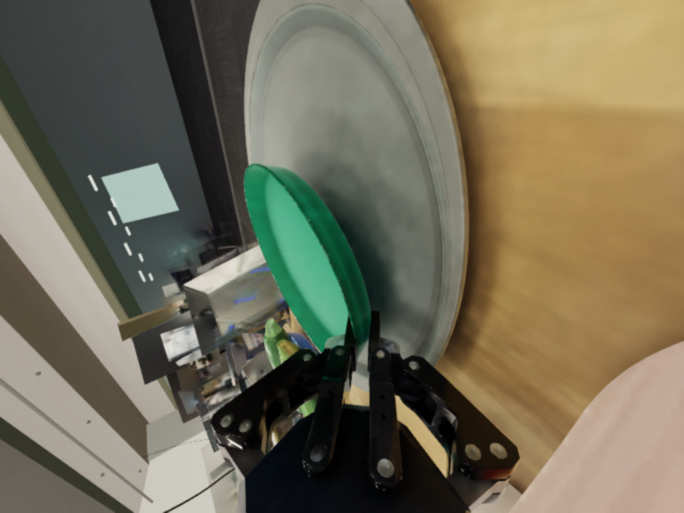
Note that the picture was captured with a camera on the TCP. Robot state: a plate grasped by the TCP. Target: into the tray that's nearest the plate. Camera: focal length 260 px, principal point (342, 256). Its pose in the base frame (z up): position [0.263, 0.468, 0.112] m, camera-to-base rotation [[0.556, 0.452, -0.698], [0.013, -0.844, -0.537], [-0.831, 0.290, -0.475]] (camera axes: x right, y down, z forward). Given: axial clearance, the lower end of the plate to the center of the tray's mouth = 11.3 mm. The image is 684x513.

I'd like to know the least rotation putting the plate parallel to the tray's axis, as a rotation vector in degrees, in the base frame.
[-7, -2, 0]
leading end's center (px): (311, 261)

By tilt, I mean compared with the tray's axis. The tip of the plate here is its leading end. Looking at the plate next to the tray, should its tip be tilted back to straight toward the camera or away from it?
Its tip should be tilted back away from the camera.

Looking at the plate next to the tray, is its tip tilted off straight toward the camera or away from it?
Its tip is tilted off toward the camera.
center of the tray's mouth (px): (307, 233)
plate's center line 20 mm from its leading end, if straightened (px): (291, 268)

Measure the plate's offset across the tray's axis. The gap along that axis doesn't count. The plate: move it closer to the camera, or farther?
Farther

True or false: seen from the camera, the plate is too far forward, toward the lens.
True

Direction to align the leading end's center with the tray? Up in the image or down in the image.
up

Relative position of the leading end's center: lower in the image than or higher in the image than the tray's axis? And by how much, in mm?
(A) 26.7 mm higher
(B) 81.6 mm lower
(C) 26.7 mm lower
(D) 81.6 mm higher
C

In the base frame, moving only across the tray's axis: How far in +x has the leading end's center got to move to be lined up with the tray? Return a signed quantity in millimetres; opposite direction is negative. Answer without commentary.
-28.0
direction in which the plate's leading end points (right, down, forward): [0.81, -0.41, 0.42]
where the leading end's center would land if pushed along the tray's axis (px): (322, 257)
